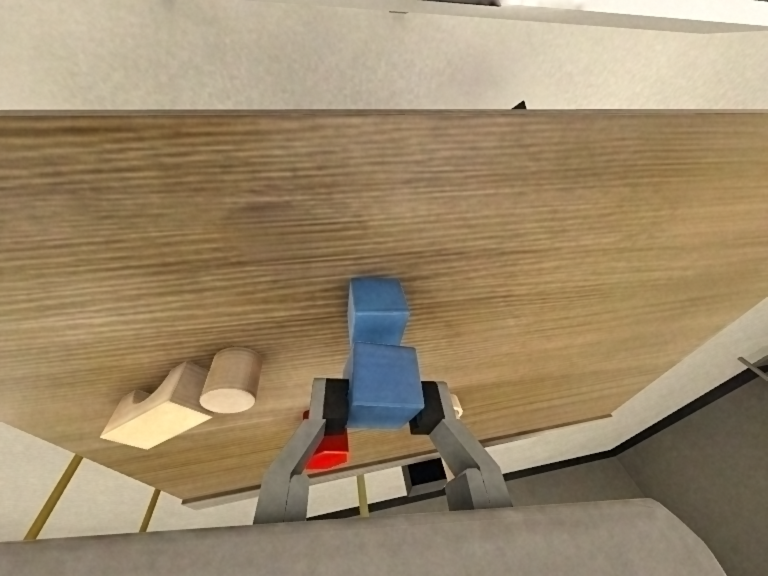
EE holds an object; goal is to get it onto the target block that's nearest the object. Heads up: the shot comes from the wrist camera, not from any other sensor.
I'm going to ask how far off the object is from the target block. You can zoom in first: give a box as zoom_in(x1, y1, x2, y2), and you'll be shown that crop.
zoom_in(280, 240, 460, 420)
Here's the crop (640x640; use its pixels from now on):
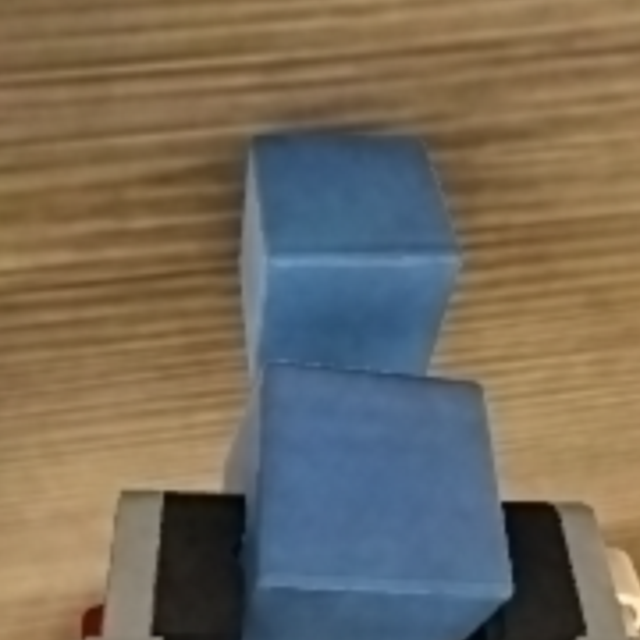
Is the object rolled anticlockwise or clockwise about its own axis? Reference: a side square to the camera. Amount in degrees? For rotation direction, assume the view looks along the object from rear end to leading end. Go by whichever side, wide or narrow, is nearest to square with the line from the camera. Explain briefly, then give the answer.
Across its leading end, its midline runs from (241, 409) to (448, 430)
Square to the camera, that would run from (240, 427) to (455, 413)
So it's rolled about 18° clockwise
Answer: clockwise, 18°
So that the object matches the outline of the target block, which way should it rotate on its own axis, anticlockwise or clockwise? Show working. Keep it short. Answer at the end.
Across its leading end, its midline runs from (241, 409) to (448, 430)
Matched to the target block, that would run from (239, 417) to (452, 423)
So it's rolled about 8° clockwise
Answer: anticlockwise
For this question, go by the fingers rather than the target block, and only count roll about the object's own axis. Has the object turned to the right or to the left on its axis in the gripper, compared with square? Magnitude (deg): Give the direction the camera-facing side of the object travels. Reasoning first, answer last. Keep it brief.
Across its leading end, its midline runs from (241, 409) to (448, 430)
Square in the fingers, that would run from (240, 415) to (451, 425)
So it's rolled about 5° to the right
Answer: right, 5°
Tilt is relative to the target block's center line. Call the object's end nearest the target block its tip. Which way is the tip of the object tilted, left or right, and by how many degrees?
Right, 7 degrees
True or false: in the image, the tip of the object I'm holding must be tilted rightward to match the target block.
False
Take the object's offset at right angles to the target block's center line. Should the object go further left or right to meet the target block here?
right
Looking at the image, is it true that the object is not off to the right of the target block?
Yes
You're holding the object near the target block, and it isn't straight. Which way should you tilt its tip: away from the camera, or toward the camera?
away
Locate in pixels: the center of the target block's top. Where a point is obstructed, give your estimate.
(354, 329)
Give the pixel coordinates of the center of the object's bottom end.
(348, 420)
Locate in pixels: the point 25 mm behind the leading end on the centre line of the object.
(358, 611)
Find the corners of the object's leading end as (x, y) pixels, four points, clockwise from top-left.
(264, 352), (485, 377), (415, 475), (222, 459)
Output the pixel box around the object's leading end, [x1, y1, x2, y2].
[222, 352, 485, 475]
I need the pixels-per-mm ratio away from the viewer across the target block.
4.2
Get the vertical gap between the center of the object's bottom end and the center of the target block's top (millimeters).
15.2 mm
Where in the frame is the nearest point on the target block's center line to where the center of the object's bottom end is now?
(372, 415)
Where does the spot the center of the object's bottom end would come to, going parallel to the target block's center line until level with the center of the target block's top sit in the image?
(331, 333)
